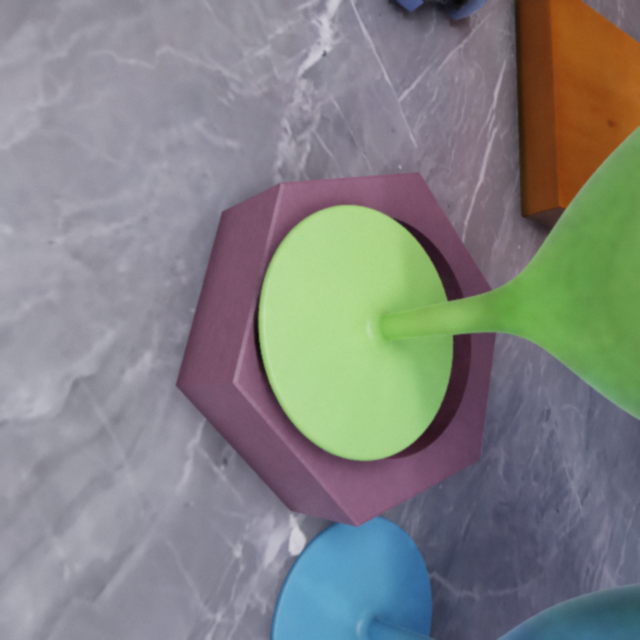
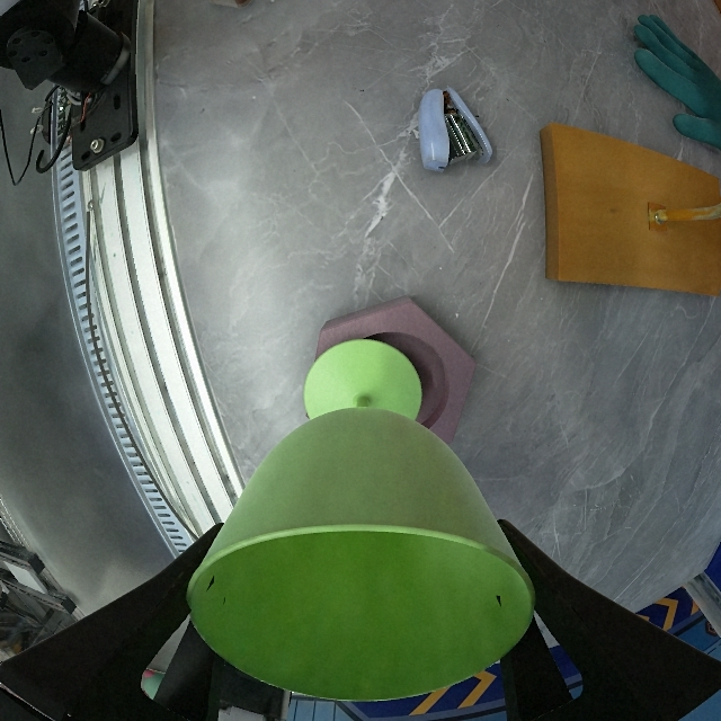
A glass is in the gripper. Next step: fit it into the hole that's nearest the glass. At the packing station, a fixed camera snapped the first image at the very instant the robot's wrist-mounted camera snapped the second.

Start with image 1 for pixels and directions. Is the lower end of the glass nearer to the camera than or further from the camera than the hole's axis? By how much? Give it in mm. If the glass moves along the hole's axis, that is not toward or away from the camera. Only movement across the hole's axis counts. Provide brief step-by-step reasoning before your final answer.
Image 1: leading end at (365, 330), hole at (392, 335)
Image 2: leading end at (362, 397), hole at (390, 390)
Let g be the gap along the axis, d the offset away from image 1's camera, and s the offset downward in image 1
s ≈ -2.4 mm
In image 1 it looks -7.7 mm out along the axis: 0.7 g + 0.72 d + 0.01 s = -7.7
In image 2 it looks -18.1 mm across the axis (right is positive): 1.0 d + 0.02 s = -18.1
Solving: g = 7.6 mm, d = -18.1 mm
=> 18.1 mm nearer
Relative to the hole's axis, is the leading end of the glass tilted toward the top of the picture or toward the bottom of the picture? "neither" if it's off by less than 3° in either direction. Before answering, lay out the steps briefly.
Leading end at (365, 330)
50 mm back along its center line: (508, 309)
If it were straight, that would be at (507, 311)
The difference has a component of 1.8 px toward the top of the picture
At about 4.29 px/mm, that's 1.8 / 4.29 = 0.4 mm
Its tail end leans asin(0.4 / 50) = 0° that way
=> neither
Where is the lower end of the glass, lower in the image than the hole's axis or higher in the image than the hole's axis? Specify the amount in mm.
2.4 mm higher
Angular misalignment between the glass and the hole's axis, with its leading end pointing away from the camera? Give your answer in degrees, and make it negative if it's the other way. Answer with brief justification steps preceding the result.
Leading end at (365, 330)
50 mm back along its center line: (508, 309)
If it were straight, that would be at (507, 311)
The difference has a component of 1.7 px further from the camera
At about 2.6 px/mm, that's 1.7 / 2.6 = 0.7 mm
Its tail end leans asin(0.7 / 50) = 1° that way, so its leading end points nearer to the camera
=> -1
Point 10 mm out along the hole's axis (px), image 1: (414, 332)
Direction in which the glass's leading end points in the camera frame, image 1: [-0.61, 0.11, 0.78]
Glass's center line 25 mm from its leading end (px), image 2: (362, 412)
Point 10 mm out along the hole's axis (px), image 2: (391, 396)
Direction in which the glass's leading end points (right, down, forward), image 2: [0.01, -0.26, 0.96]
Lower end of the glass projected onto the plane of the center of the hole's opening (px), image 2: (362, 392)
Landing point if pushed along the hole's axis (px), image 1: (348, 332)
